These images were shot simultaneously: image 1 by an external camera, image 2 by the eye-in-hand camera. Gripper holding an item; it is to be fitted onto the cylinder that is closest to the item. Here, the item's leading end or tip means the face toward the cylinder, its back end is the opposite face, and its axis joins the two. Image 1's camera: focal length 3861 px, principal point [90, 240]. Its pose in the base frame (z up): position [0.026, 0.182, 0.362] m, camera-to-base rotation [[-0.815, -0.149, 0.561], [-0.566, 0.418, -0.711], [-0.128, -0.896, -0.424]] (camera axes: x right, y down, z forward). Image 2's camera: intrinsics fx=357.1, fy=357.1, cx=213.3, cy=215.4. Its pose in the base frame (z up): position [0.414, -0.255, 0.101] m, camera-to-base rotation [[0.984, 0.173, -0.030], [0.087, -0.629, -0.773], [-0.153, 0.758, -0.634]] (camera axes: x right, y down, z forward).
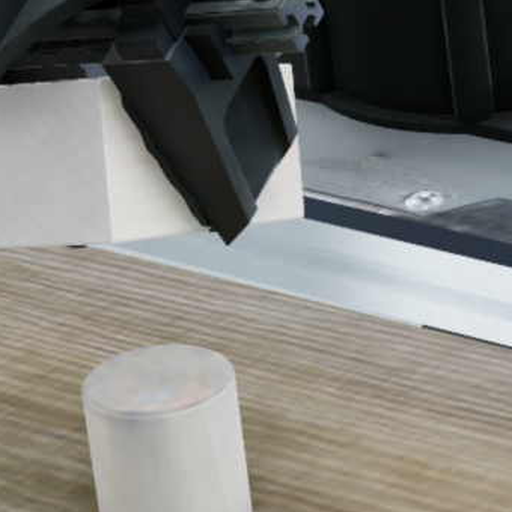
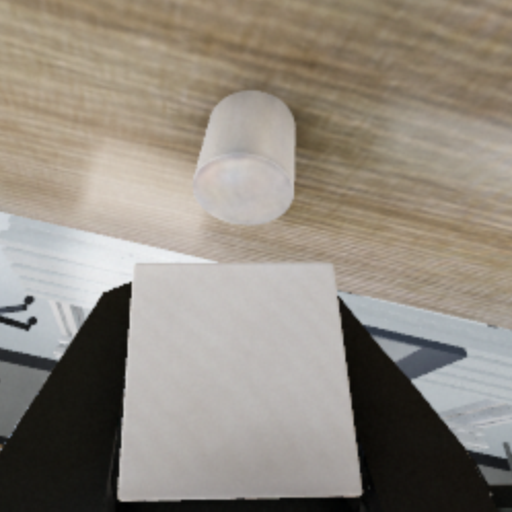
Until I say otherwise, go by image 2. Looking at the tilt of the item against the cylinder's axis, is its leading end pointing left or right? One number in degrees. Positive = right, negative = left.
-10
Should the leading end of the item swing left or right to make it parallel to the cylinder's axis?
right
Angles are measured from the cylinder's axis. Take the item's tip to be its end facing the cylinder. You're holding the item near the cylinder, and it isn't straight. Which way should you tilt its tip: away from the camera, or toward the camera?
away
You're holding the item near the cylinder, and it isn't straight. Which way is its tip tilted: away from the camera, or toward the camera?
toward
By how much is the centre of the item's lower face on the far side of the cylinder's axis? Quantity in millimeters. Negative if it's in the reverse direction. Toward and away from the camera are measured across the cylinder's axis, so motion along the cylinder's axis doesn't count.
-0.4
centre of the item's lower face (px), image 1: [145, 233]
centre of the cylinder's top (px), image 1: [157, 378]
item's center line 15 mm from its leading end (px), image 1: [139, 151]
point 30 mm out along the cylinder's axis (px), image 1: [137, 235]
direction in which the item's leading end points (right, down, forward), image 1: [0.07, 1.00, 0.05]
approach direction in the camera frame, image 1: [0.13, 0.90, 0.42]
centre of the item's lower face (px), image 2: [219, 289]
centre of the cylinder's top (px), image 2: [242, 194]
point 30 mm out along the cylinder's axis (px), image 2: [228, 287]
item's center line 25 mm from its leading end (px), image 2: [221, 412]
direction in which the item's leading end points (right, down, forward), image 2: [-0.01, -0.95, 0.33]
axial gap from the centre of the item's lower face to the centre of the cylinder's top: 30.8 mm
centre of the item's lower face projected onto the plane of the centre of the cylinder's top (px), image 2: [235, 192]
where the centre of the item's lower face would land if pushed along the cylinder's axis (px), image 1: [165, 381]
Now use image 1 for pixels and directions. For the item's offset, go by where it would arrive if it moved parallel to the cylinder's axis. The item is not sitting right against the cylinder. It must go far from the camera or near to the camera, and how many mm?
Far from the camera, by 1.4 mm.
